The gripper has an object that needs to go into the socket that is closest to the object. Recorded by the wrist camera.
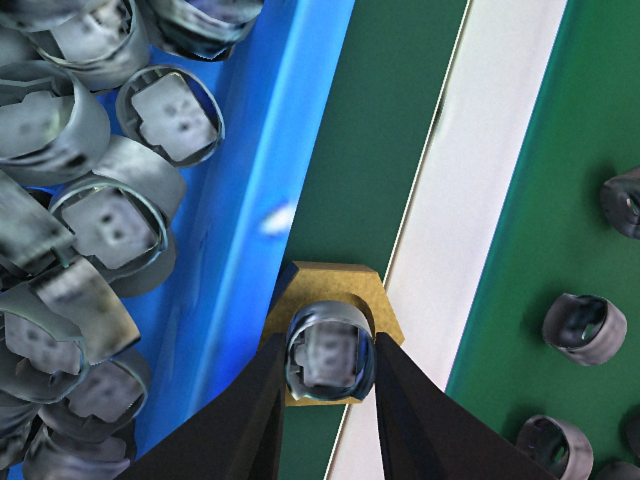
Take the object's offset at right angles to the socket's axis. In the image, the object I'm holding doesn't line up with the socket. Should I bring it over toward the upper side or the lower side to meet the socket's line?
lower
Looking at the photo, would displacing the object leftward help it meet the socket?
No
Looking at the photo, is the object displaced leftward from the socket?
Yes
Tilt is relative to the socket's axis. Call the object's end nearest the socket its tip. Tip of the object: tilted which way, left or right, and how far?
12.0° to the right
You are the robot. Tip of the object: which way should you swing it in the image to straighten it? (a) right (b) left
b
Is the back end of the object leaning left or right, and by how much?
Left, 12.0°
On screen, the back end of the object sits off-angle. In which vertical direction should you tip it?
Up
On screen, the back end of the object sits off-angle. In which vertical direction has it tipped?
Down
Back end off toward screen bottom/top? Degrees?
Toward screen bottom, 5.1°
